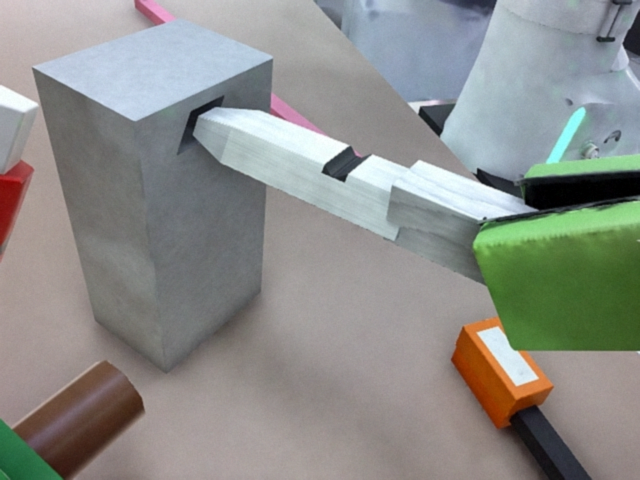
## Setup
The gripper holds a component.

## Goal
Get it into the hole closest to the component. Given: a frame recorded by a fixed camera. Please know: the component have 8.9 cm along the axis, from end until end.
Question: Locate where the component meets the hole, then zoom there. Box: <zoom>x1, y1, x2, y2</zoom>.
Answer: <zoom>100, 0, 360, 260</zoom>
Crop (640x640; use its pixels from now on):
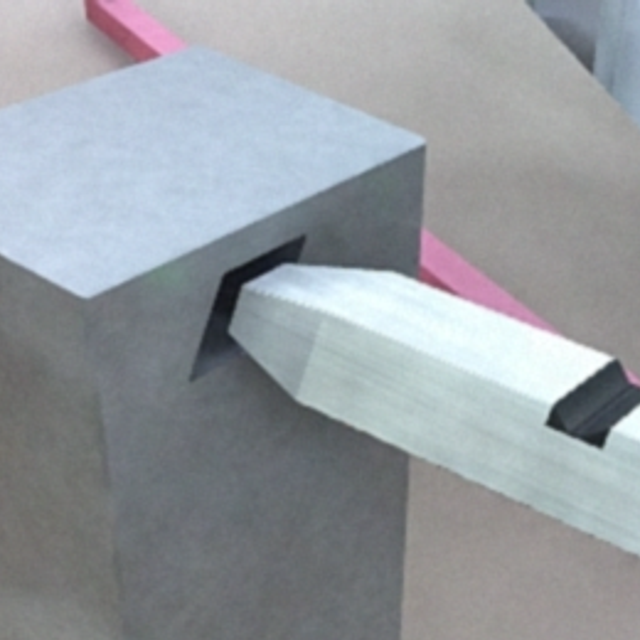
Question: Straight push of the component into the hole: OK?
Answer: No. Tilt the component's back end 2.9° down in the image, pivoting on its leading end. Move the component 1.2 mm down in the image and 0.9 mm away from the camera. Then push it straight in.
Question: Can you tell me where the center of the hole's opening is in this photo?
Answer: (248, 307)
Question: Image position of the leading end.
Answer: (255, 297)
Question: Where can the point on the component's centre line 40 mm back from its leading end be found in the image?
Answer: (585, 436)
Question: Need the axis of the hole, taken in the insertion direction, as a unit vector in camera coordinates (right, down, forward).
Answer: [-0.81, -0.45, 0.37]
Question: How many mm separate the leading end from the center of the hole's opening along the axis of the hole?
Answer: 0.9 mm
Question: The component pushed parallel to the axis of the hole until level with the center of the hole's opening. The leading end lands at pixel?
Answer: (248, 294)
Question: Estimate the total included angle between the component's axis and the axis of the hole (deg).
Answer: 3.3°
